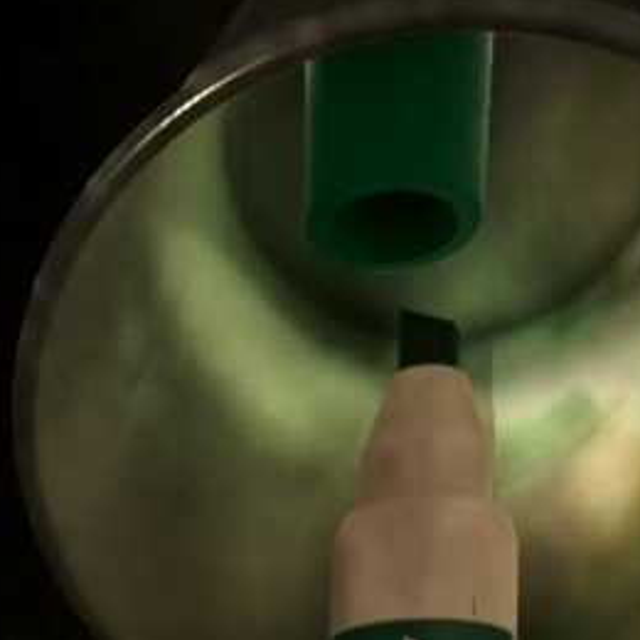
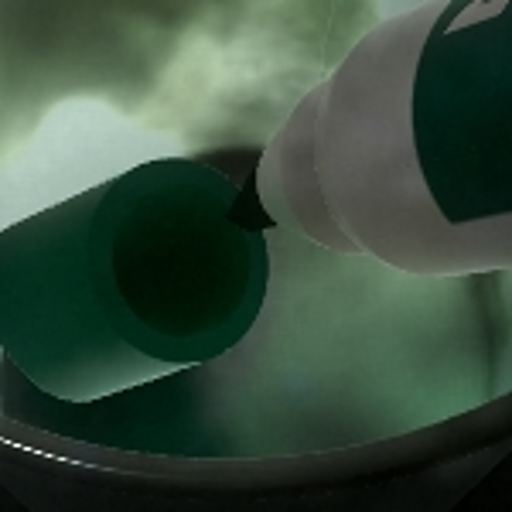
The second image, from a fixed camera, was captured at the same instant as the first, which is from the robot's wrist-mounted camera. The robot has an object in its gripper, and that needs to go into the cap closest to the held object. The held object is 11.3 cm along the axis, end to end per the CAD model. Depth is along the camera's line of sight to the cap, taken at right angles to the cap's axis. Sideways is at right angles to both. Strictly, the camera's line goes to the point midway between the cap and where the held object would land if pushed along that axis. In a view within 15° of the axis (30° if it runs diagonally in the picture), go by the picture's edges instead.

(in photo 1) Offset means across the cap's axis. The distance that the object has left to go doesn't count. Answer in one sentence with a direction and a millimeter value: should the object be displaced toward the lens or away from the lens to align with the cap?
It should be displaced 1.1 mm away from the lens.
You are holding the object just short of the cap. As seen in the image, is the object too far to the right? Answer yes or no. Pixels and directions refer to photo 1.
Yes
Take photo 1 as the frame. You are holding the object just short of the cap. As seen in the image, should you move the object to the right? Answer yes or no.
No
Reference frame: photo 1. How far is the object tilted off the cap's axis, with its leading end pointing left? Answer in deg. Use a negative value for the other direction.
-1
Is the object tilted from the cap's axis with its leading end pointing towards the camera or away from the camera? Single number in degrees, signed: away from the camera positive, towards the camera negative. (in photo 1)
-4
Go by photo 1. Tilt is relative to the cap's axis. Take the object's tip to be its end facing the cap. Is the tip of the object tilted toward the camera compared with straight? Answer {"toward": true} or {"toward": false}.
{"toward": true}
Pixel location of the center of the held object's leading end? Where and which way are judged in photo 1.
(423, 310)
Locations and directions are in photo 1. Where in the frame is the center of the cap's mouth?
(392, 227)
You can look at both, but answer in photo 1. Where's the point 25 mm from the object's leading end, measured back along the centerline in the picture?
(416, 580)
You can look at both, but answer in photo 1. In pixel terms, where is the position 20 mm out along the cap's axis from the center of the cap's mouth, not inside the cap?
(390, 435)
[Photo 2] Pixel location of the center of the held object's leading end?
(245, 202)
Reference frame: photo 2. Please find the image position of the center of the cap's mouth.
(182, 260)
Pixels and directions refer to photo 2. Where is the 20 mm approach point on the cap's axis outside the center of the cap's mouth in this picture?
(316, 212)
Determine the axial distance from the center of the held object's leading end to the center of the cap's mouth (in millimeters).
8.7 mm
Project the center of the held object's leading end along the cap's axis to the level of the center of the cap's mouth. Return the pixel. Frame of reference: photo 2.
(191, 223)
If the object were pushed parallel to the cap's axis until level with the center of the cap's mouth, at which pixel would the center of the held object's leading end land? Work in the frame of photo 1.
(424, 219)
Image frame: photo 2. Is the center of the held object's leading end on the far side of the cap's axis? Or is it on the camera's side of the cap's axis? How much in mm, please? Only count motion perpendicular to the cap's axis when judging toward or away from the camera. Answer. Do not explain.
far side, 1.9 mm
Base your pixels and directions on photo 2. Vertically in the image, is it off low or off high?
High
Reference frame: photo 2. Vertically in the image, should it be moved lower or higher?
Lower
